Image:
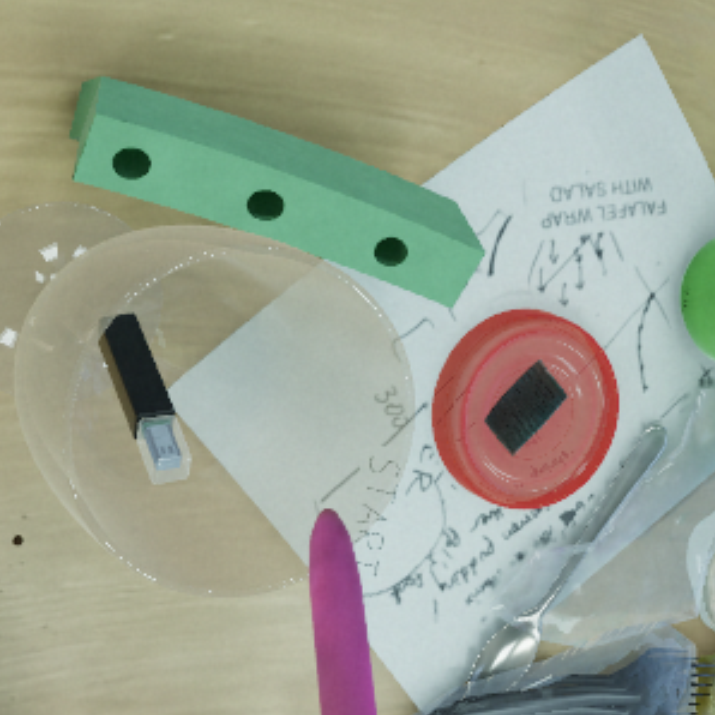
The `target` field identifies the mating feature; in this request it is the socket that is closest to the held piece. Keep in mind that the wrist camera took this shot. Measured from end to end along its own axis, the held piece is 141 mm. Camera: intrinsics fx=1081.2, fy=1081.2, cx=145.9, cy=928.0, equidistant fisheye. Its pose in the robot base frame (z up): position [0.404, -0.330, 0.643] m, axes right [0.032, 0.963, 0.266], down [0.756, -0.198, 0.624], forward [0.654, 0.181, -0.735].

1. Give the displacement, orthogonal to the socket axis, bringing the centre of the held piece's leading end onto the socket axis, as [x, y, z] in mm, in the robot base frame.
[1.9, 0.9, -0.4]
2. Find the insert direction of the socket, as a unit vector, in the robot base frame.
[-0.33, 0.27, -0.91]
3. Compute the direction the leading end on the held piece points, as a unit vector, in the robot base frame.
[-0.54, 0.23, -0.81]
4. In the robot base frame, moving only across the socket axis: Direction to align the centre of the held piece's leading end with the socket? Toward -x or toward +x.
+x
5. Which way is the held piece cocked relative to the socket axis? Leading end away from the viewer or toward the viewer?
toward
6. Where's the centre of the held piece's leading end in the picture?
[327, 509]
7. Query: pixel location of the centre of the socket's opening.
[265, 205]
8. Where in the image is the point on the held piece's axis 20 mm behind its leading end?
[337, 592]
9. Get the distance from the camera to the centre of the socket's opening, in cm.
36.4 cm
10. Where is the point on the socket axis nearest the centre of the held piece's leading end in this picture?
[330, 518]
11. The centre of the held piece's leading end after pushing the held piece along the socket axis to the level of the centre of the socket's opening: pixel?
[263, 199]
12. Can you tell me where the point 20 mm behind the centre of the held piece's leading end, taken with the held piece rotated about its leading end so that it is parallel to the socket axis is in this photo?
[339, 576]
